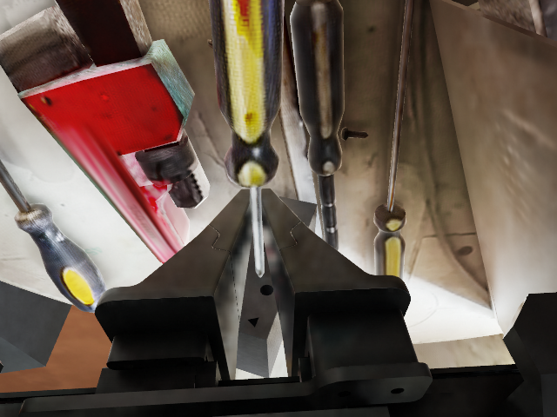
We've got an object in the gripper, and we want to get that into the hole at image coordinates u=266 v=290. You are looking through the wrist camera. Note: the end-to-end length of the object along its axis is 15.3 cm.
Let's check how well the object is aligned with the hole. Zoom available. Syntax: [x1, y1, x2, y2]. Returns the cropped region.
[210, 220, 310, 320]
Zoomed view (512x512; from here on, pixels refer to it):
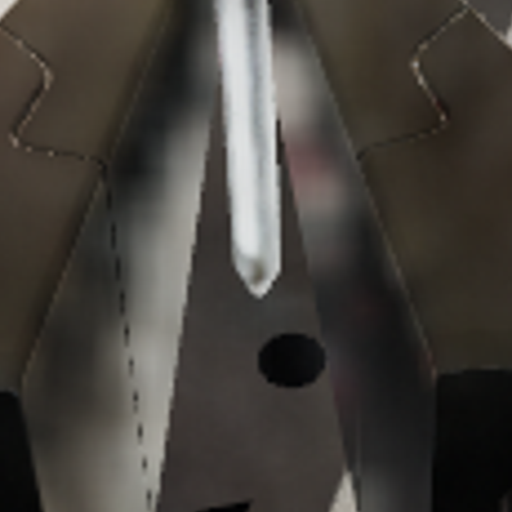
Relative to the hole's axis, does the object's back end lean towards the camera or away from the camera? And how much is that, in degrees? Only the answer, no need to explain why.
1° towards
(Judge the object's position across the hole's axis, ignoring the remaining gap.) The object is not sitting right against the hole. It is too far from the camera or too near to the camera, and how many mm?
Too far from the camera, by 8.4 mm.
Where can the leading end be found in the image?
(259, 289)
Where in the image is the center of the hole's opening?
(291, 360)
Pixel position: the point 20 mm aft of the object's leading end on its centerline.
(255, 155)
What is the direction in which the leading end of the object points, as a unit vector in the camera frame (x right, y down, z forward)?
[-0.02, 0.73, 0.69]
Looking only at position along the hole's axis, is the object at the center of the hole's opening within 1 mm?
yes
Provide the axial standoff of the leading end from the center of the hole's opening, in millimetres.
0.1
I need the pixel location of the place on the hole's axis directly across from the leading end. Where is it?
(291, 359)
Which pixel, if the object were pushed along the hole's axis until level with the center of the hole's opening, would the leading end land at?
(259, 289)
